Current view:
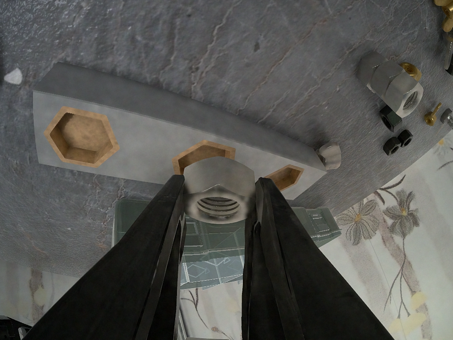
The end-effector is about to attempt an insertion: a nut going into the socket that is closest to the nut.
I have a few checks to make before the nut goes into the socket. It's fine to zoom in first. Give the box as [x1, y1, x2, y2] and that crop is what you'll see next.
[130, 50, 340, 260]
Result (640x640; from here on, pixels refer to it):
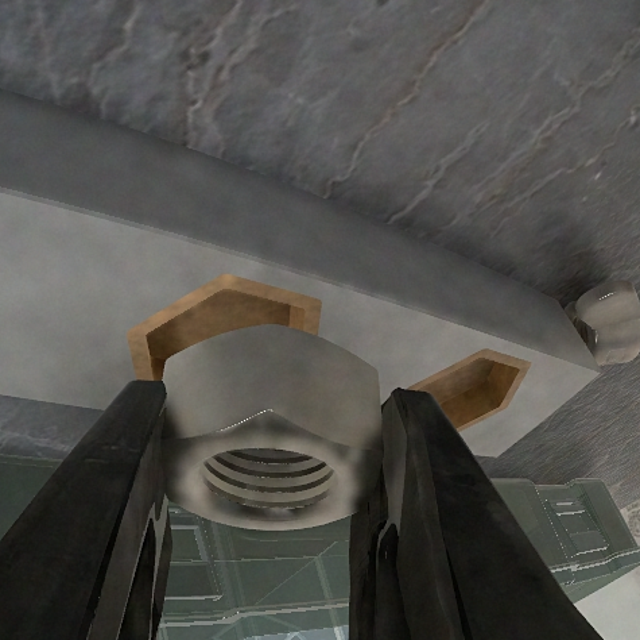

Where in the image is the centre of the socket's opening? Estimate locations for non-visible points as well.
[226, 352]

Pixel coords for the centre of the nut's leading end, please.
[271, 391]

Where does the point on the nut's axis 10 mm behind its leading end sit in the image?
[267, 465]

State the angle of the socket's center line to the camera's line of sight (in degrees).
52°

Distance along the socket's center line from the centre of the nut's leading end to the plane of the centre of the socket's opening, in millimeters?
21 mm

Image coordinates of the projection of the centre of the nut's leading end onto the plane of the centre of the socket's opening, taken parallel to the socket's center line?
[236, 269]

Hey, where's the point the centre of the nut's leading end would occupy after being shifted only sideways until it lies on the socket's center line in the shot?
[255, 466]

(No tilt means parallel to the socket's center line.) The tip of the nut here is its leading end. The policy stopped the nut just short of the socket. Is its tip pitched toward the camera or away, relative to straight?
Its tip is pitched away from the camera.

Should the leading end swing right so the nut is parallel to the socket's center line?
no

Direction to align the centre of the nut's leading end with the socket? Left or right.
left

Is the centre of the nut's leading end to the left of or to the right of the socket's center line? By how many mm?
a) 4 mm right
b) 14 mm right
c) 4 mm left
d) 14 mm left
a

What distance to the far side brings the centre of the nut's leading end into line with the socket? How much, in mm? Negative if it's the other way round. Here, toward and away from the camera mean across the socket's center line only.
+17

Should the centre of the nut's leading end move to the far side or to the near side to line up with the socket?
far side
